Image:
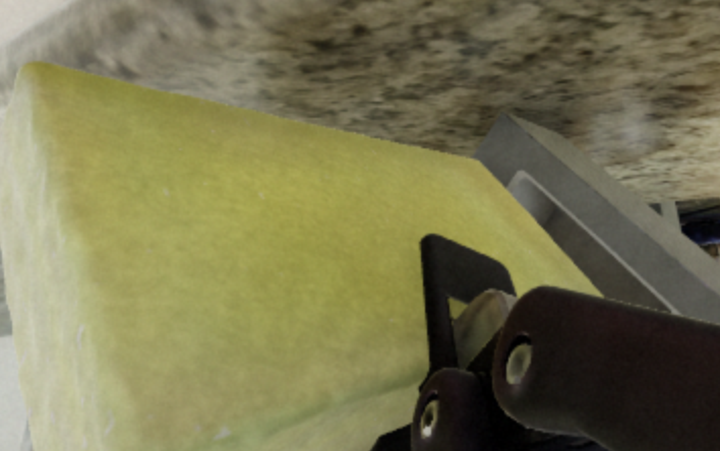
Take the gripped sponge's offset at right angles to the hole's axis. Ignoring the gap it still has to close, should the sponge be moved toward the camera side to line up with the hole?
Yes

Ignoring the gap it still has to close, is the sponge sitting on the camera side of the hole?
No

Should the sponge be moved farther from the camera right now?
No

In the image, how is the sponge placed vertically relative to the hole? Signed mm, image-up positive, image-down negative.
+4 mm

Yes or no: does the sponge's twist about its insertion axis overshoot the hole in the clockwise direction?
Yes

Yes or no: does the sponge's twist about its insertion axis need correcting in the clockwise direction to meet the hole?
No
